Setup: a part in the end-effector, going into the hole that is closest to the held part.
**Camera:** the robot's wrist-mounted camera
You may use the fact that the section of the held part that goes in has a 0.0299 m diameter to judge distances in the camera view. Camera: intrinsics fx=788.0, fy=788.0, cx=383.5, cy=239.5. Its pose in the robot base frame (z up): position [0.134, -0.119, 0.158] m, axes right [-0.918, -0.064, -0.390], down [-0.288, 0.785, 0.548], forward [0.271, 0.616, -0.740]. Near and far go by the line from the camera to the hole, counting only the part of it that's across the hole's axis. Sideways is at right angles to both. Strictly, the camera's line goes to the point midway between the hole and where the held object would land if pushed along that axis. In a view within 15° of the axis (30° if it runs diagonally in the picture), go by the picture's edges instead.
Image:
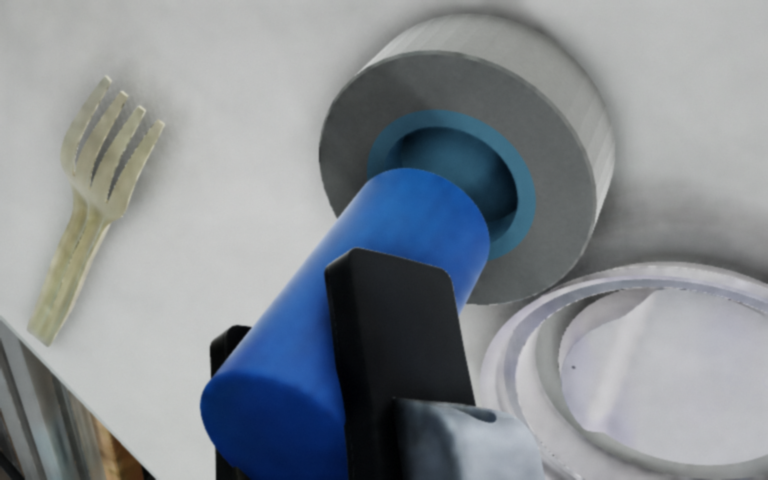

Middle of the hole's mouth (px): (448, 190)
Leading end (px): (420, 230)
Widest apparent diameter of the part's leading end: 145 px
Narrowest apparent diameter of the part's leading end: 110 px
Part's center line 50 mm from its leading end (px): (308, 401)
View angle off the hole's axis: 37°
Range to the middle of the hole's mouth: 17.0 cm
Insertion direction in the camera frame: [0.39, -0.55, 0.74]
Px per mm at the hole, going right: 4.7
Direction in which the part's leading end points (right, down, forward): [0.39, -0.55, 0.73]

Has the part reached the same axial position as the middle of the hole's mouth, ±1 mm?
No
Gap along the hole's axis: 12 mm
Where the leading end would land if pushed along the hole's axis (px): (441, 199)

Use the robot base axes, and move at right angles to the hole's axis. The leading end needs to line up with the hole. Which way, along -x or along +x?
-x

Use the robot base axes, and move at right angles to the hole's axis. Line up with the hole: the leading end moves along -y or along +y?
-y

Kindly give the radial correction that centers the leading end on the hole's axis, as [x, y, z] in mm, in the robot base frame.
[-1.3, -2.8, 0.0]

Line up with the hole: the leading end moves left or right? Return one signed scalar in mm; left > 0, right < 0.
0

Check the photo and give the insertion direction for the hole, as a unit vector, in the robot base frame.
[0.00, 0.00, -1.00]

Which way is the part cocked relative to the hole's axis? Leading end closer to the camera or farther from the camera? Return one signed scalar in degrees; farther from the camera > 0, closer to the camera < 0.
0

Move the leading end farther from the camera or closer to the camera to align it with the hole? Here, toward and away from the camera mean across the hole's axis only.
Closer

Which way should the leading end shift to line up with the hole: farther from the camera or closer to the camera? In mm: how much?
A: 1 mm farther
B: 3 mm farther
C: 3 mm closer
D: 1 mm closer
C
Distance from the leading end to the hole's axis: 3 mm
